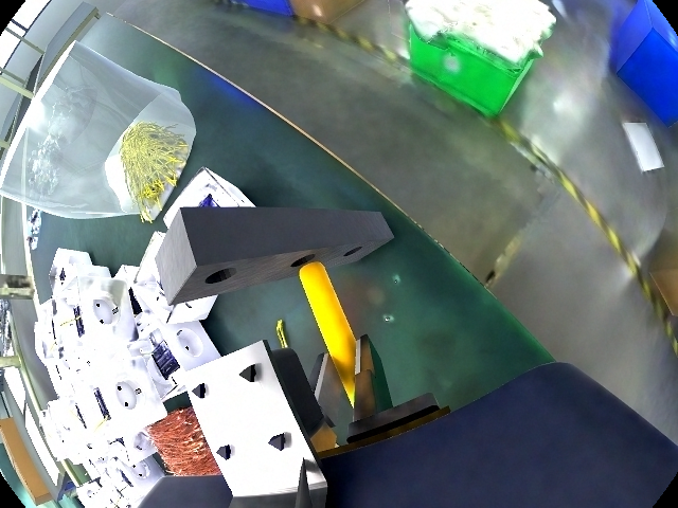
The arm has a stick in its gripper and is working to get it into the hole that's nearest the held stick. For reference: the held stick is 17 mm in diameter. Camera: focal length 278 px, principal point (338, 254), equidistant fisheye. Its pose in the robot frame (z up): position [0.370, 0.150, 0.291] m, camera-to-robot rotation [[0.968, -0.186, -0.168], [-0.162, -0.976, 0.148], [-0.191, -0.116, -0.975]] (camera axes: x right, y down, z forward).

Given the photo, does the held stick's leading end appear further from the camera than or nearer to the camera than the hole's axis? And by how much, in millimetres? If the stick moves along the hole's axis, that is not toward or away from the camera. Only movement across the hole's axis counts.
Unclear from this view: probably between 3.0 mm nearer and 10.0 mm further. I'd look again from closer, or from another side.

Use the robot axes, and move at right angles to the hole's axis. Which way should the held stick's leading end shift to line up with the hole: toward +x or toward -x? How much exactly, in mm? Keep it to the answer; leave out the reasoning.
2.1 mm -x

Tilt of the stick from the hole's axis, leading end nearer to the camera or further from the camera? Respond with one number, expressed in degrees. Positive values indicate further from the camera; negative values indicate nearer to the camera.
11.5

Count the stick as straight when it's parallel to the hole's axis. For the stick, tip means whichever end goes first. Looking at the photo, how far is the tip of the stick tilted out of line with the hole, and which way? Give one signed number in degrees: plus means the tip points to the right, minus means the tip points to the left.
3.6°

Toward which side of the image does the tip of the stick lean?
Right

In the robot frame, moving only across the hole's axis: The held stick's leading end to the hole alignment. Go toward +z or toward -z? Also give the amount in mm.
0.8 mm +z

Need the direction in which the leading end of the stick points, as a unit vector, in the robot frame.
[-0.28, 0.94, -0.21]

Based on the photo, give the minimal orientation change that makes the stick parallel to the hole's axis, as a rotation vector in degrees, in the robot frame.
[11, 4, 1]

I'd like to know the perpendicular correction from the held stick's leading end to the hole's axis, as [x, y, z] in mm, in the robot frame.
[-2.1, -0.6, 0.8]

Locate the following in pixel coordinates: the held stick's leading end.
(310, 267)

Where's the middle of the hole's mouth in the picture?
(303, 260)

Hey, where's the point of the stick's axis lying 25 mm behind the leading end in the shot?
(324, 302)

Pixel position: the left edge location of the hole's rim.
(290, 266)

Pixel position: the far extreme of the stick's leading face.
(312, 272)

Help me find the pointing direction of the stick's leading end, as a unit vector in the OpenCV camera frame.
[-0.38, -0.84, 0.39]

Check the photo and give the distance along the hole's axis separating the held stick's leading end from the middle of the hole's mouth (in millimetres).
6.4

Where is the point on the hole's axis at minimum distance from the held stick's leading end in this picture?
(307, 269)

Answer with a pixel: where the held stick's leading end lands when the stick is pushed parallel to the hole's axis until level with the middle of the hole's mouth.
(306, 259)
